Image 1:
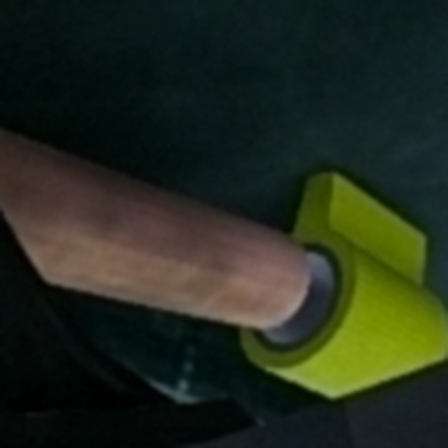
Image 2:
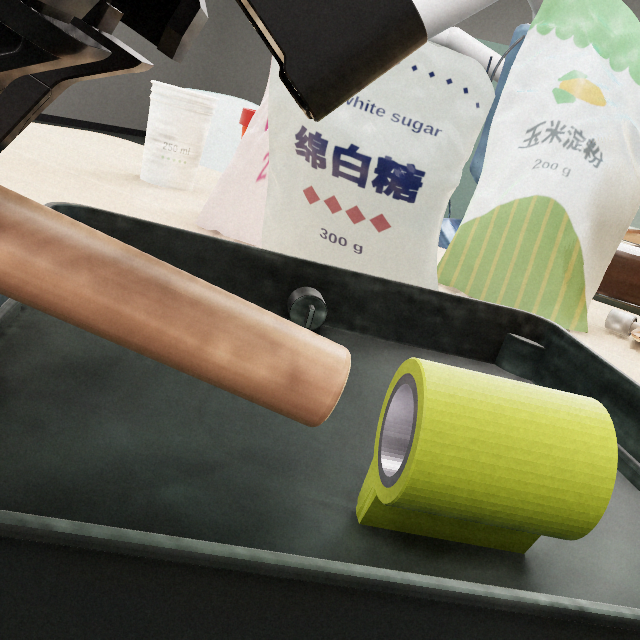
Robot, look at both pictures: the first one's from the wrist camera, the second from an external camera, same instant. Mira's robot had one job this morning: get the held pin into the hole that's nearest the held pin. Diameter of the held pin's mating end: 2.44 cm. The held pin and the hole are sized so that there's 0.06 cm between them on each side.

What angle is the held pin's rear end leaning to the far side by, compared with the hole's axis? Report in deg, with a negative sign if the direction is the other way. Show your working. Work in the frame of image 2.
If it were straight, the held pin would be seen about 78° from end-on
It's seen about 76° from end-on
Its rear end leans 78 - 76 = 2° to the near side, so its leading end points to the far side
Final answer: -2

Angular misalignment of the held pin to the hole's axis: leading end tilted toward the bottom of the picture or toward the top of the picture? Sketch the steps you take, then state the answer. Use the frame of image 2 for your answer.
Leading end at (333, 389)
50 mm back along its center line: (166, 314)
If it were straight, that would be at (153, 350)
The difference has a component of 37.9 px toward the top of the picture
At about 3.77 px/mm, that's 37.9 / 3.77 = 10.1 mm
Its rear end leans asin(10.1 / 50) = 12° that way, so its leading end points toward the bottom of the picture
Final answer: down

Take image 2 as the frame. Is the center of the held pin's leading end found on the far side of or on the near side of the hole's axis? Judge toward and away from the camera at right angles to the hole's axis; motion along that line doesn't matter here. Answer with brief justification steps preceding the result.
Image 2: leading end at (333, 389), hole at (396, 429)
Image 1: leading end at (273, 281), hole at (294, 297)
Let g be the gap along the axis, d the offset away from image 2's camera, and s the offset downward in image 2
s ≈ -7.1 mm
In image 2 it looks 19.1 mm out along the axis: 0.96 g + 0.29 d + 0.01 s = 19.1
In image 1 it looks -1.0 mm across the axis (down is positive): -0.91 d - 0.42 s = -1.0
Solving: g = 18.6 mm, d = 4.4 mm
Final answer: far side
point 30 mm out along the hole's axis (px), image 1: (224, 259)
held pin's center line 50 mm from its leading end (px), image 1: (139, 243)
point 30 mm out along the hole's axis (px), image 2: (290, 407)
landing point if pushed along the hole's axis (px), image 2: (397, 403)
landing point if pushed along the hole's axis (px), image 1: (316, 303)

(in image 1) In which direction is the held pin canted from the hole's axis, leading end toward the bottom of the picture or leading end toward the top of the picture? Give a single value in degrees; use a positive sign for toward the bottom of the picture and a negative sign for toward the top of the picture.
-7

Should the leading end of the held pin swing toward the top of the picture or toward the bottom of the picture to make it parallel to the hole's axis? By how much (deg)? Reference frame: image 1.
down, 7°
